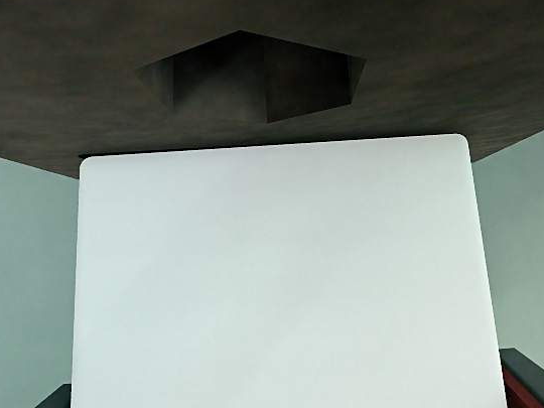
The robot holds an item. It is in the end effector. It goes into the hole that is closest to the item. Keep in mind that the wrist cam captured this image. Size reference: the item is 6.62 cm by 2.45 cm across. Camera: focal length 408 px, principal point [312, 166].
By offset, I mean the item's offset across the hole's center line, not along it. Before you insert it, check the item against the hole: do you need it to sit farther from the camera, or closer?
Farther
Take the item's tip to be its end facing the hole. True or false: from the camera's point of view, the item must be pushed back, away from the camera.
True
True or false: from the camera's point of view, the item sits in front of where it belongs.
True
